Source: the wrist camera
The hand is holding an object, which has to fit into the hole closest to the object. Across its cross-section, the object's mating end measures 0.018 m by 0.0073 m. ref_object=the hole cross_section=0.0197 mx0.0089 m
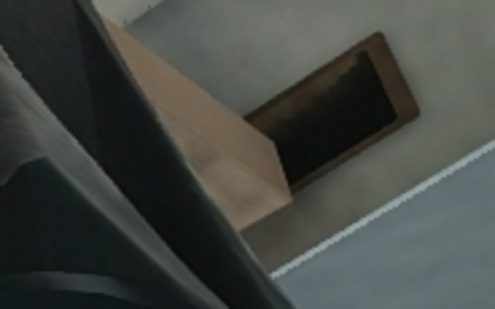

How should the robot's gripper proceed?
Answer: Twist the object 3 deg counterclockwise, as seen from its tail end. Move the object 11.3 mm toward the top of the picture and 3.0 mm to the near side. Then slide it straight in.
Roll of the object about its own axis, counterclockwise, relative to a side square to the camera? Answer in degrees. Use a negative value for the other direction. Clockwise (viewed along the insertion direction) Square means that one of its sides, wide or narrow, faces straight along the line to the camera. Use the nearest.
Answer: -34
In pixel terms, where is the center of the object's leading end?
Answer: (210, 213)
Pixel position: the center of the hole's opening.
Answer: (298, 135)
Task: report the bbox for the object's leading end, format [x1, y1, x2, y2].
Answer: [131, 141, 295, 284]
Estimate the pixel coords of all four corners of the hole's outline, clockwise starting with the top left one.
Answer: (205, 150), (365, 48), (398, 118), (231, 222)
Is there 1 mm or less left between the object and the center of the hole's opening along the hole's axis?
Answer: Yes
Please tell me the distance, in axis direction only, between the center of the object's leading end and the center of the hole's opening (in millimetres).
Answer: 0.7 mm
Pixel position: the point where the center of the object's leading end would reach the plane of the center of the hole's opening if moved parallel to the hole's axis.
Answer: (214, 215)
